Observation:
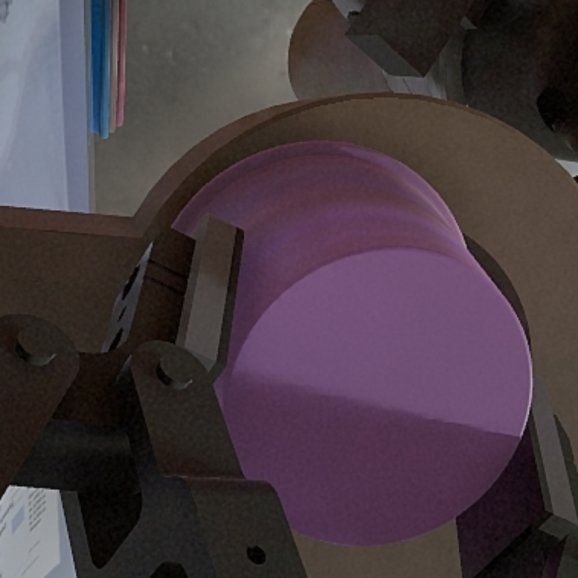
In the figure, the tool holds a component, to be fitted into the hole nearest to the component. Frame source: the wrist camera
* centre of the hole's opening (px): (384, 368)
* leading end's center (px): (313, 301)
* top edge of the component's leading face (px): (318, 139)
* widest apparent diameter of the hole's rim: 313 px
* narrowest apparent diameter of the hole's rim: 294 px
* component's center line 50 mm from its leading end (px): (376, 392)
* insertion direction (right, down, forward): [-0.21, -0.11, 0.97]
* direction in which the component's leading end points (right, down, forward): [-0.22, -0.25, 0.94]
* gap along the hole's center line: 7.6 mm
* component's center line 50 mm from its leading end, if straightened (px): (374, 351)

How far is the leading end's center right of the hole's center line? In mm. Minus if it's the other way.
-17.5

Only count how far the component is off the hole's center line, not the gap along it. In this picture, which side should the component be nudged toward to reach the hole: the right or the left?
It should be nudged toward the right.

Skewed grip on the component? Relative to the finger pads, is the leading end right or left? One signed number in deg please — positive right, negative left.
-1

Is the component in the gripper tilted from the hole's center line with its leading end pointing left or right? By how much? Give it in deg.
left, 1 deg

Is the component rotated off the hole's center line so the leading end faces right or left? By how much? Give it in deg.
left, 1 deg

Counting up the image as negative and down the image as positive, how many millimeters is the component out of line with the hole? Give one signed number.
-16.7 mm

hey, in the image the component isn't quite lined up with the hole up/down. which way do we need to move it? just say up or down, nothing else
down

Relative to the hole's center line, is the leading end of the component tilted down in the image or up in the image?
up

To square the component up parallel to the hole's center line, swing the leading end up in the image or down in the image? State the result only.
down
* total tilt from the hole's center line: 8 deg
